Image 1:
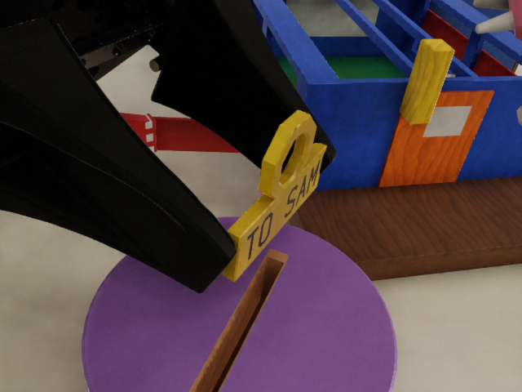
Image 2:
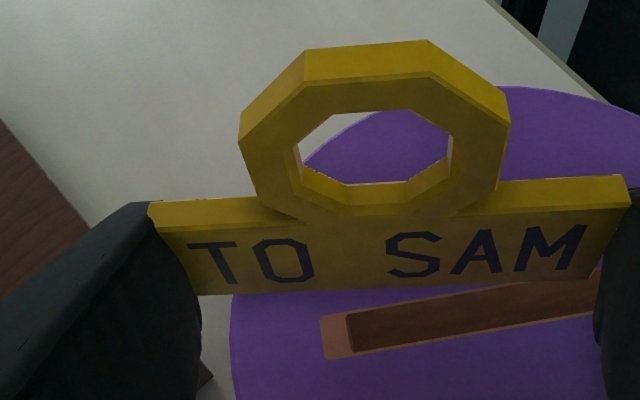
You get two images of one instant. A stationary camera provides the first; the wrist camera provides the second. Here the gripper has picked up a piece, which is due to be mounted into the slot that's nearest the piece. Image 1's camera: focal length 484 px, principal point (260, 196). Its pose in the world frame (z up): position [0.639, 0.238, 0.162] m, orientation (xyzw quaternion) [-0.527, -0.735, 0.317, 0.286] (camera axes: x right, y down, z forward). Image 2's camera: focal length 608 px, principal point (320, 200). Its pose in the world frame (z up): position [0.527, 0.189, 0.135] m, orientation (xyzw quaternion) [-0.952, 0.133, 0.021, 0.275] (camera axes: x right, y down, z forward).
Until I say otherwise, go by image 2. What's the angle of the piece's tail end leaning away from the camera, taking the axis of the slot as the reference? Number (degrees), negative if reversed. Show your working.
Lower end at (382, 275)
30 mm back along its center line: (370, 120)
If it were straight, that would be at (373, 129)
The difference has a component of 9.0 px farther from the camera
At about 9.49 px/mm, that's 9.0 / 9.49 = 0.9 mm
Its tail end leans asin(0.9 / 30) = 2° that way, so its lower end points closer to the camera
So: +2

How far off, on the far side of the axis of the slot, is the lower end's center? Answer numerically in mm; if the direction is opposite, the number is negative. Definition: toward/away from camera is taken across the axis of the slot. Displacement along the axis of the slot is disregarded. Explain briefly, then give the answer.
Image 2: lower end at (382, 275), slot at (514, 304)
Image 1: lower end at (274, 226), slot at (243, 318)
Let g be the gap along the axis, d the offset away from image 2's camera, and s the offset to the right in image 2
s ≈ -18.3 mm
In image 2 it looks -3.3 mm out along the axis: 0.4 g + 0.89 d + 0.21 s = -3.3
In image 1 it looks 27.2 mm out along the axis: 0.59 g - 0.55 d - 0.59 s = 27.2
Solving: g = 20.0 mm, d = -8.4 mm
So: -8.4

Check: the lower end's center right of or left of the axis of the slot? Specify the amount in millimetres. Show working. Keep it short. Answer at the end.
Lower end at (382, 275), slot at (514, 304)
Gap along the axis ≈ 19.9 mm
Pushed straight in, it lands at (385, 328)
Its miss has a component of 122.0 px left
Scale that way ≈ 6.67 px/mm
Offset = 122.0 / 6.67 = 18.3 mm
So: Left, 18.3 mm

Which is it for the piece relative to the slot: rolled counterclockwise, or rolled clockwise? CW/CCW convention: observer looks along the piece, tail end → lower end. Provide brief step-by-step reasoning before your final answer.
Across its lower end, its midline runs from (191, 283) to (586, 266)
Matched to the slot, that would run from (189, 309) to (577, 240)
So it's rolled about 8° clockwise
So: Clockwise

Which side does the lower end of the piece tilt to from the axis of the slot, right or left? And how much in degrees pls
Right, 1 deg

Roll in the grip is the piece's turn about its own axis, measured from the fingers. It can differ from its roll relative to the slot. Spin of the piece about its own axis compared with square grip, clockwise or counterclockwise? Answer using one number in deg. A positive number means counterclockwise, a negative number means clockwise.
0
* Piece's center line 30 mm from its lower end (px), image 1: (291, 142)
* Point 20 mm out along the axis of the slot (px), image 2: (539, 245)
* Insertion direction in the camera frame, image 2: [0.11, 0.52, 0.85]
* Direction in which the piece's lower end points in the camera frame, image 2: [0.12, 0.55, 0.83]
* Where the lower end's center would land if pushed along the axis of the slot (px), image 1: (268, 271)

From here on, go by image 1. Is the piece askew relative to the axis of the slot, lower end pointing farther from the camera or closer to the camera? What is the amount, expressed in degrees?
Farther, 1 deg
